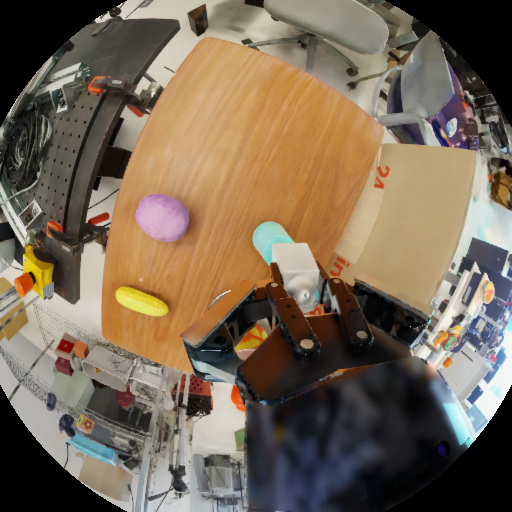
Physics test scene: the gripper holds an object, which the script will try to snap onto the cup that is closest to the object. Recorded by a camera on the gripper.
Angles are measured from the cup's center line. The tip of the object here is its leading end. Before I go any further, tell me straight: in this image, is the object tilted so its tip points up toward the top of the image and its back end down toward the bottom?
Yes
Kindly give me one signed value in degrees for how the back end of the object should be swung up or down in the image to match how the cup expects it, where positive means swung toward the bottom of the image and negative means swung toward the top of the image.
-2.8°
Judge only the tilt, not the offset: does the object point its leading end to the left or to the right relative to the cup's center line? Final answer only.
right
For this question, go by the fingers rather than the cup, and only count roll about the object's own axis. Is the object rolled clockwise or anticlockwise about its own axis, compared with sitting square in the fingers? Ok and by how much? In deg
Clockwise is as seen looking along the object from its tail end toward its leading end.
clockwise, 0.3°
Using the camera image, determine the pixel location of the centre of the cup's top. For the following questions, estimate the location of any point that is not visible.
(280, 252)
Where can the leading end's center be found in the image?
(289, 259)
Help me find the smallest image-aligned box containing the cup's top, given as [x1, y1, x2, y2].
[263, 235, 296, 268]
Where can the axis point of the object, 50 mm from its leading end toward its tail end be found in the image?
(298, 283)
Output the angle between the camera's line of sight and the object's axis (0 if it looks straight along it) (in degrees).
24.2°
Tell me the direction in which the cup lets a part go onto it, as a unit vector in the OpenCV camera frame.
[-0.12, -0.32, 0.94]
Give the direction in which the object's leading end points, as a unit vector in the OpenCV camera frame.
[0.01, -0.37, 0.93]
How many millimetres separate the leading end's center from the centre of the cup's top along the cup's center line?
Can't tell exactly from this far: about 2 to 25 mm. A closer look would settle it.
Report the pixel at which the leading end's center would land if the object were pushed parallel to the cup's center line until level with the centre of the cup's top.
(283, 252)
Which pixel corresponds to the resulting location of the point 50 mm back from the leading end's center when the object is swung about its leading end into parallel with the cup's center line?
(306, 280)
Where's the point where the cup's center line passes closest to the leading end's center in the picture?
(285, 259)
